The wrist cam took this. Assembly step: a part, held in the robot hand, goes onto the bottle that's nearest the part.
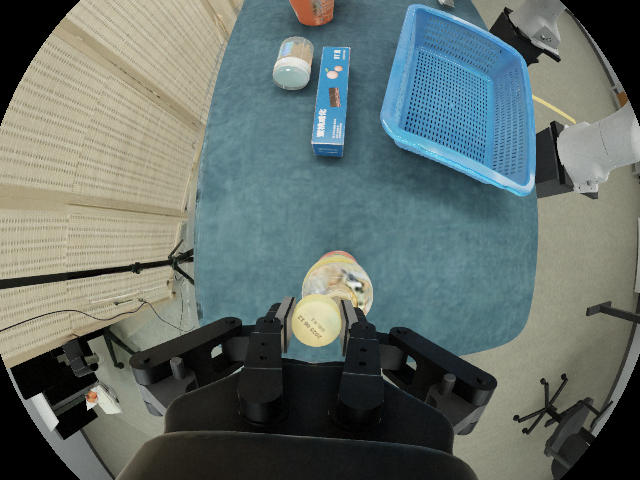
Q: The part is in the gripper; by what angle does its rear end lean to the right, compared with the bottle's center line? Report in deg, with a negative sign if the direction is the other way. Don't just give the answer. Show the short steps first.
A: Leading end at (316, 316)
10 mm back along its center line: (316, 321)
If it were straight, that would be at (315, 321)
The difference has a component of 1.0 px to the right
At about 1.63 px/mm, that's 1.0 / 1.63 = 0.6 mm
Its rear end leans asin(0.6 / 10) = 3° that way, so its leading end points to the left
Answer: 3
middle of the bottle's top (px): (337, 310)
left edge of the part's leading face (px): (293, 313)
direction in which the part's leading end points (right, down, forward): [0.01, 0.00, 1.00]
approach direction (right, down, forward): [0.08, 0.00, 1.00]
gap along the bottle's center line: 15.9 mm
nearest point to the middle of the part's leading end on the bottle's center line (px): (337, 317)
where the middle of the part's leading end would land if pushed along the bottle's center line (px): (318, 309)
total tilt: 4°
